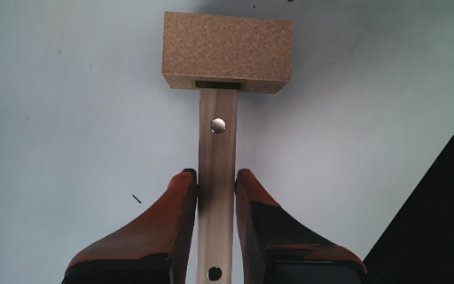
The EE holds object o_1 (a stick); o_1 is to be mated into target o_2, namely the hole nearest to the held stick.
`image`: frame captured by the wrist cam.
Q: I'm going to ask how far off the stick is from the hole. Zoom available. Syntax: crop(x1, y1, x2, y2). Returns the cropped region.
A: crop(130, 10, 320, 200)
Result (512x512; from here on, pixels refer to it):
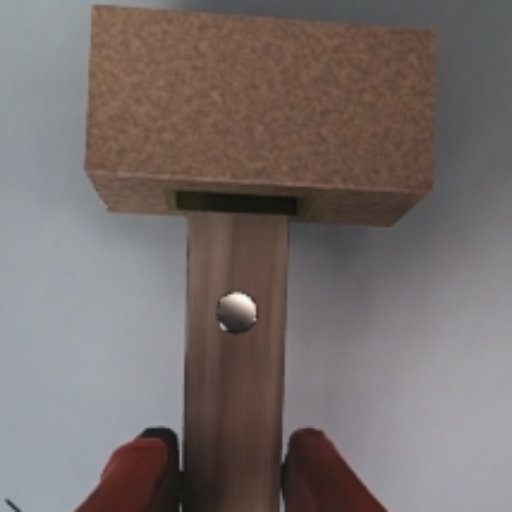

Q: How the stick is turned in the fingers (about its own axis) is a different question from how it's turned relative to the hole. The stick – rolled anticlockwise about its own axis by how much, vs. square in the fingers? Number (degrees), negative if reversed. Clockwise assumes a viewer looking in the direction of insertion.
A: -7

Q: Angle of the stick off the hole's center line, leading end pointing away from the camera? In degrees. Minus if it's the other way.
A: -7

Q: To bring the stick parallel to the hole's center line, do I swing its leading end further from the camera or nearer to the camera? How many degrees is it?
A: 7° further

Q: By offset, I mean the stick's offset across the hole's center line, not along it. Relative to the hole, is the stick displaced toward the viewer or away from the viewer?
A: Away from the viewer

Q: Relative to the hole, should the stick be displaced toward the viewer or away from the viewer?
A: Toward the viewer

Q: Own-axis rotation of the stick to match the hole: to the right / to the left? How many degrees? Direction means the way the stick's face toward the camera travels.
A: 6° left

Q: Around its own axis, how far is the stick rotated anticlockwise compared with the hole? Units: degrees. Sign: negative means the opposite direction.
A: -6

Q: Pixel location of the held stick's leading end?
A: [237, 213]

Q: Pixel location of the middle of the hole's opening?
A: [238, 203]

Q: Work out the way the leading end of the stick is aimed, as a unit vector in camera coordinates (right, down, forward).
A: [0.03, -1.00, -0.08]

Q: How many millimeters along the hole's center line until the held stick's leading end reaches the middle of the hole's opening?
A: 1 mm

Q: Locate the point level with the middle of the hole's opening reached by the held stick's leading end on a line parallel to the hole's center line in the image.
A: [237, 208]

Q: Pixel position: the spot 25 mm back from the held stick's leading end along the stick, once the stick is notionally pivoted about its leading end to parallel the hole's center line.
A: [233, 352]
